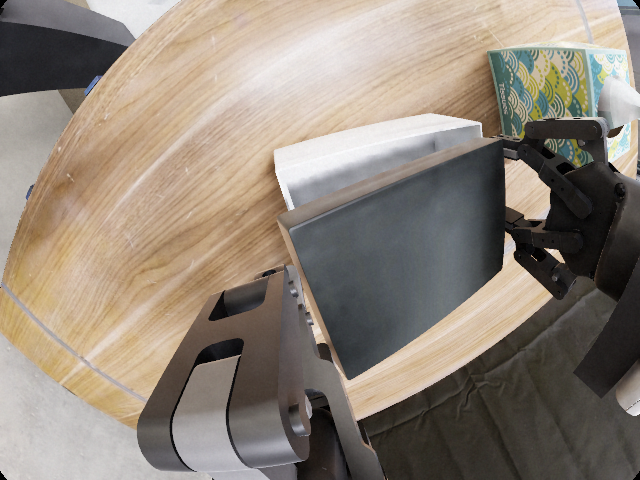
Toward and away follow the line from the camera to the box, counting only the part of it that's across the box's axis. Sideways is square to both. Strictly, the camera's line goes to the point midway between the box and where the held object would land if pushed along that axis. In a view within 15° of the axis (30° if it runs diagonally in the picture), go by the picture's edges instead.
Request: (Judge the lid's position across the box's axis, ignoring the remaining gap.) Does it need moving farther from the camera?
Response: No.
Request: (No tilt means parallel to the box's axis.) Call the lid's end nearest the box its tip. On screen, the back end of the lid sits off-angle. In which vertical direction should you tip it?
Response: Down
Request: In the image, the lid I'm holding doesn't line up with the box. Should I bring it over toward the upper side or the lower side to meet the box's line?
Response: upper
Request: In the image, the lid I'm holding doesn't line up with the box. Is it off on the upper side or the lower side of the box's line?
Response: lower
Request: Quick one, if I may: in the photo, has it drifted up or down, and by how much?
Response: Down, 9.2 mm
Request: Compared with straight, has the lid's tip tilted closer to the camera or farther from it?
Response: Closer to the camera.
